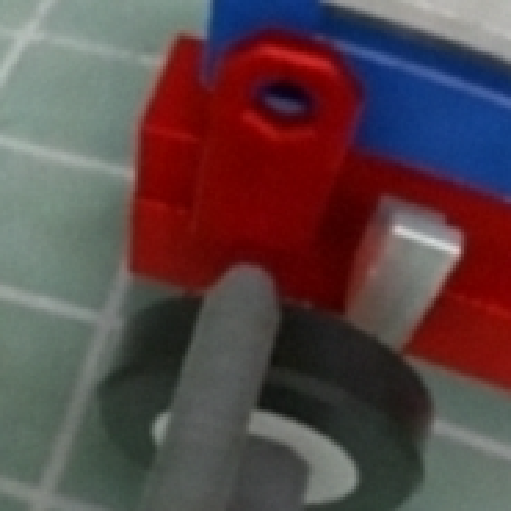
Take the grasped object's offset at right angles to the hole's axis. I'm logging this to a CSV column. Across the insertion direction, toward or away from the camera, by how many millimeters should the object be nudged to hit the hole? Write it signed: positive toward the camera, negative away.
-2.6
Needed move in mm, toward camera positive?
-2.6 mm
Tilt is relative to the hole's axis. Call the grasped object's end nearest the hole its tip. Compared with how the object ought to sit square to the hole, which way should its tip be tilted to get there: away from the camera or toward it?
Away from the camera
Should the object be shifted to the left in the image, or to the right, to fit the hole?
It should be shifted to the left.
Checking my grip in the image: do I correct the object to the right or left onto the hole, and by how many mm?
Left, 1.5 mm
